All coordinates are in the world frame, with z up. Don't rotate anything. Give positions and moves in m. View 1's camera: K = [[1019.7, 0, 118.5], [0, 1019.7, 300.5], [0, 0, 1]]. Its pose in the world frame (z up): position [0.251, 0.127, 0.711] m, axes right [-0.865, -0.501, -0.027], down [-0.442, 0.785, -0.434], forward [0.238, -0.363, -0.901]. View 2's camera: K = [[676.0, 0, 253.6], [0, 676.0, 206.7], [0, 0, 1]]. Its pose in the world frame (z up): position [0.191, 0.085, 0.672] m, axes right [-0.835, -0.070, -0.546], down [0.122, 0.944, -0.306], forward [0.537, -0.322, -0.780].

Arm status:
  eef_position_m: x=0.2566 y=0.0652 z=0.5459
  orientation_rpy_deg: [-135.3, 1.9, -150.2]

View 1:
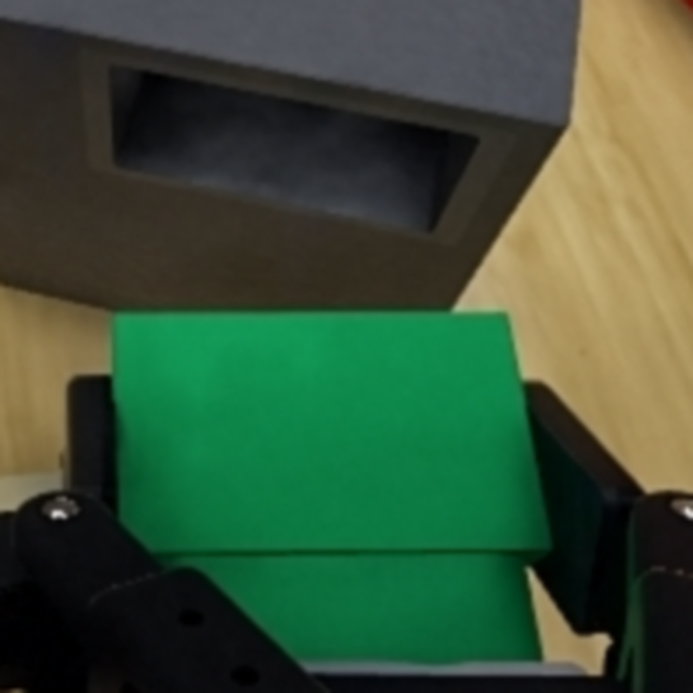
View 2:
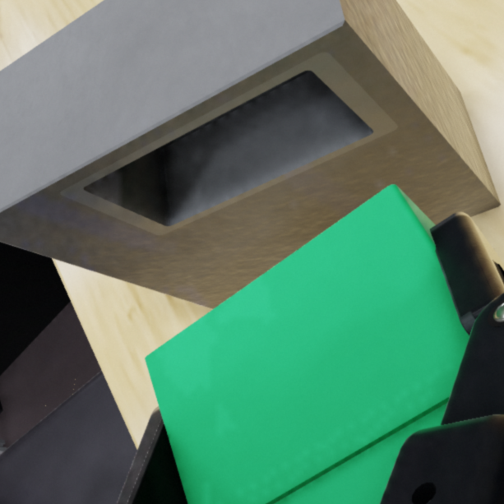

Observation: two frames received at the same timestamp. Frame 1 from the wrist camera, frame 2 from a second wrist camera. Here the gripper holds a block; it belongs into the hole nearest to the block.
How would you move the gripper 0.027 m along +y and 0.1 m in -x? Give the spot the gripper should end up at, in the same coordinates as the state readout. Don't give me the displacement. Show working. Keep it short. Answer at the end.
Now at x=0.2566 y=0.0652 z=0.5459
Move by x=-0.1000 y=0.0270 z=0.0000
x: 0.2566 - 0.1000 = 0.1566
y: 0.0652 + 0.0270 = 0.0922
z: 0.5459 + 0.0000 = 0.5459
So: x=0.1566 y=0.0922 z=0.5459
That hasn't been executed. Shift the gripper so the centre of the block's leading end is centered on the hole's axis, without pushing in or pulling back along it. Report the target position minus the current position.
x=0.0101 y=0.0027 z=0.0028
